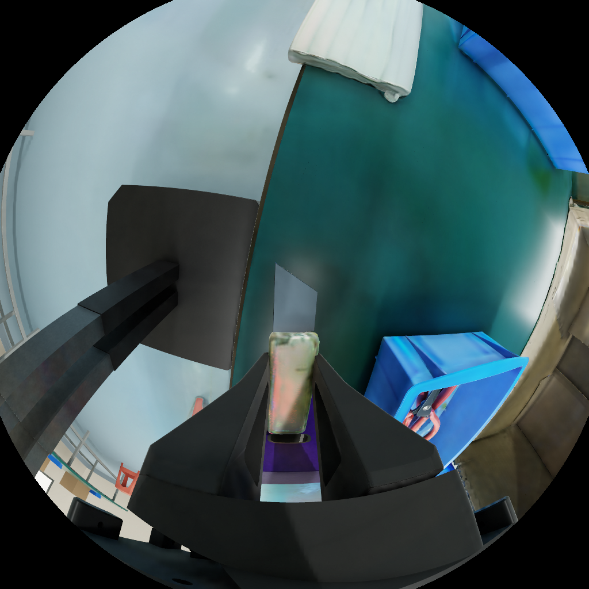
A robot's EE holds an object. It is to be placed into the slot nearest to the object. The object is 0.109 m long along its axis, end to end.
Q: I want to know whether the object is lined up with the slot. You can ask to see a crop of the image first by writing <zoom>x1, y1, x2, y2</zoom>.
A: <zoom>190, 320, 350, 480</zoom>
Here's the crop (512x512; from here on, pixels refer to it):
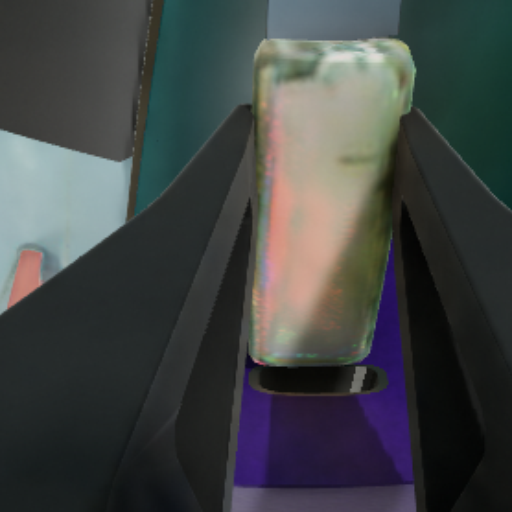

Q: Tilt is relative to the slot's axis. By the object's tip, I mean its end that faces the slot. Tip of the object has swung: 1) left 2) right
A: 2

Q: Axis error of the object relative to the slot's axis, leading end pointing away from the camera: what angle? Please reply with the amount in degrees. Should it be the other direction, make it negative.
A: -1.2

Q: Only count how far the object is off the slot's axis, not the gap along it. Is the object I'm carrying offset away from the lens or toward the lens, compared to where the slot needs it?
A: It's offset away from the lens.

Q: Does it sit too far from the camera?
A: Yes.

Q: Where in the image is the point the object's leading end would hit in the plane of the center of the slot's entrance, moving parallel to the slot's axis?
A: (306, 372)

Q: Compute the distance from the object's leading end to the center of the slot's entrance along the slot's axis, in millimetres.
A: 6.1

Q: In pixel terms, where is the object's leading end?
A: (308, 357)

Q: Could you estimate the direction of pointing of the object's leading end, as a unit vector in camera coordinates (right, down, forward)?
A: [-0.07, 0.94, 0.34]

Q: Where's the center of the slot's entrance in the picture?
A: (318, 379)

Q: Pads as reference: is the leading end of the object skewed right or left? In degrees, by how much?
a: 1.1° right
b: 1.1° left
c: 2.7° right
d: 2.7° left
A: d

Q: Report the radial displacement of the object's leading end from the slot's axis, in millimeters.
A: 3.3
